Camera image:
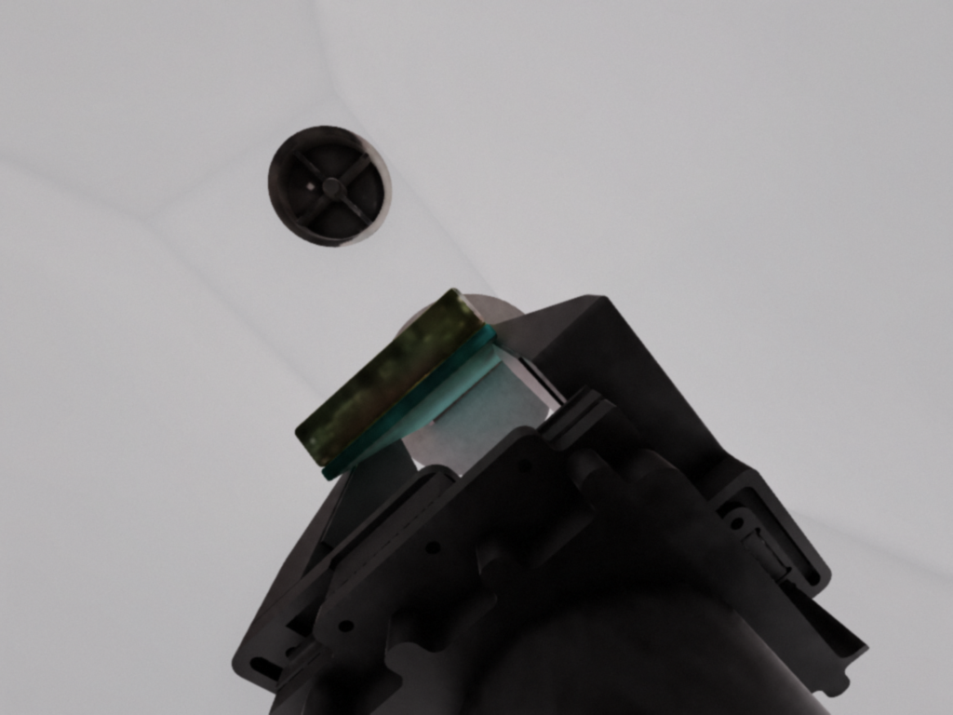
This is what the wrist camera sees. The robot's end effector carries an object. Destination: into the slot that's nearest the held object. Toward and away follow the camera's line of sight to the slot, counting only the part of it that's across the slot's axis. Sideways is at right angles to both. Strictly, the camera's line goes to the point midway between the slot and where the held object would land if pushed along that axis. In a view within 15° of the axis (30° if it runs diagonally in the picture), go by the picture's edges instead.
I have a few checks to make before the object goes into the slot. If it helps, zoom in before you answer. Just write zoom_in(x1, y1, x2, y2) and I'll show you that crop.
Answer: zoom_in(300, 210, 570, 480)
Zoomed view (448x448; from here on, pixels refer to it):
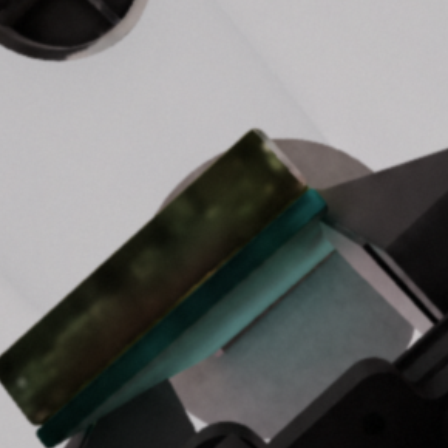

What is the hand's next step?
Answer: Swing the object's back end 6° up in the image and 11° farther from the camera, pivoting on its leading end. Then push it straight in.
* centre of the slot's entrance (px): (266, 279)
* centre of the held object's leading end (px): (263, 277)
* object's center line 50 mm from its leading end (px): (232, 280)
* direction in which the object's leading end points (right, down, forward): [0.13, 0.05, 0.99]
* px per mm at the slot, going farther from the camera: 2.4
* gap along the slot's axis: 3.5 mm
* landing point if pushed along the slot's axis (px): (265, 279)
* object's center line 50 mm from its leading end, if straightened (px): (211, 252)
